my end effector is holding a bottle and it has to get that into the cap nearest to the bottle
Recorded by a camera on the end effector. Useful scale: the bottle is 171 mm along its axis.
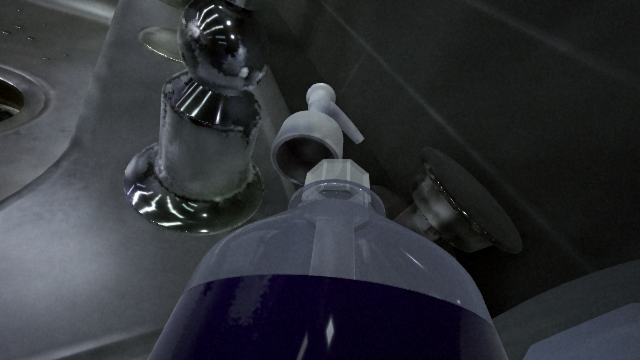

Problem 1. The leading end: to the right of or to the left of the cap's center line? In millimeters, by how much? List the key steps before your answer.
Leading end at [337, 182], cap at [305, 162]
Gap along the axis ≈ 10.5 mm
Pushed straight in, it lands at [339, 159]
Its miss has a component of 33.2 px to the right
Scale that way ≈ 3.04 px/mm
Offset = 33.2 / 3.04 = 10.9 mm
Final answer: 10.9 mm right

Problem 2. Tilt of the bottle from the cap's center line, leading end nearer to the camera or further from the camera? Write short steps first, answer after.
Leading end at [337, 182]
30 mm back along its center line: [330, 288]
If it were straight, that would be at [327, 291]
The difference has a component of 2.7 px nearer to the camera
At about 1.93 px/mm, that's 2.7 / 1.93 = 1.4 mm
Its back end leans asin(1.4 / 30) = 3° that way, so its leading end points further from the camera
Final answer: Further

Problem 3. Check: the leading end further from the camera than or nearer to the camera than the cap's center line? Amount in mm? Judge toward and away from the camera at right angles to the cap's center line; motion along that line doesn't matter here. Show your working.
Leading end at [337, 182], cap at [305, 162]
Gap along the axis ≈ 10.5 mm
Pushed straight in, it lands at [339, 159]
Its miss has a component of 8.2 px nearer to the camera
Scale that way ≈ 2.32 px/mm
Offset = 8.2 / 2.32 = 3.5 mm
Final answer: 3.5 mm nearer
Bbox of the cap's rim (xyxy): [276, 137, 335, 183]
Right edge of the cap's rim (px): [335, 167]
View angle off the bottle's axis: 43°
